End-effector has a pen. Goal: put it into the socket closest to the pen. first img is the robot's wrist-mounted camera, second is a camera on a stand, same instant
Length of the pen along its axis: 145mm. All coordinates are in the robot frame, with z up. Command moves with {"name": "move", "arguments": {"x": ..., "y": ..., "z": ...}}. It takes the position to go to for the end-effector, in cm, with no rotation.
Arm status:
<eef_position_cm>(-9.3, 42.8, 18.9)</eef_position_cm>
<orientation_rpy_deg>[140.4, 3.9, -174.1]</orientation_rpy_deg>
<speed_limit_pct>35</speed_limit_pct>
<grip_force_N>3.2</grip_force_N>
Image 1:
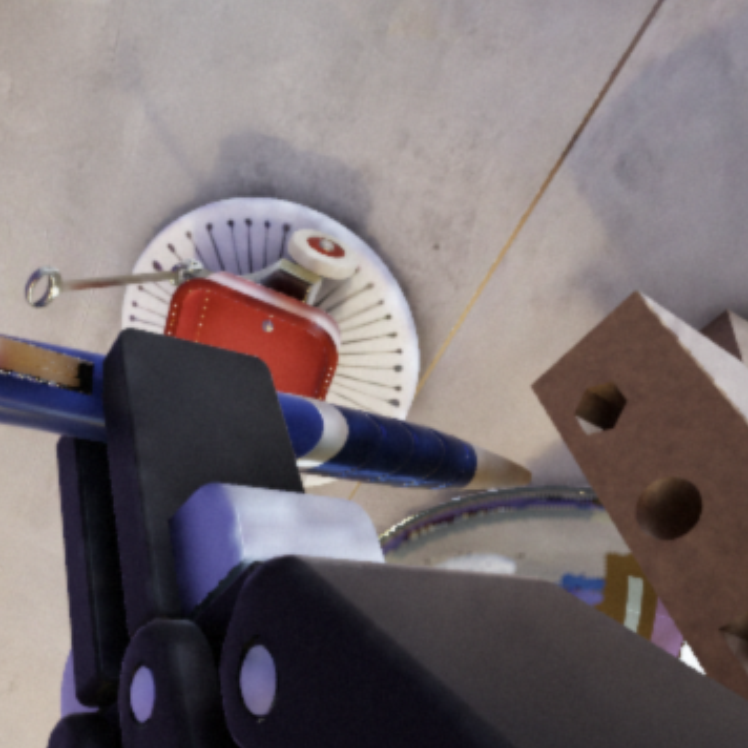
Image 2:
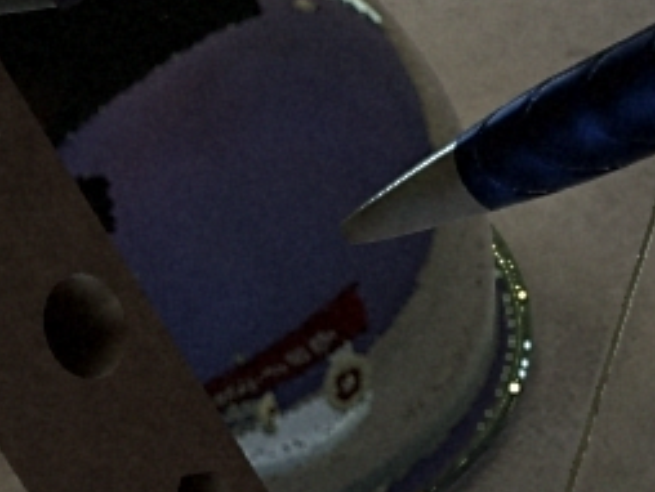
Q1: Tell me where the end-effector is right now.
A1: (-9.3, 42.8, 18.9)
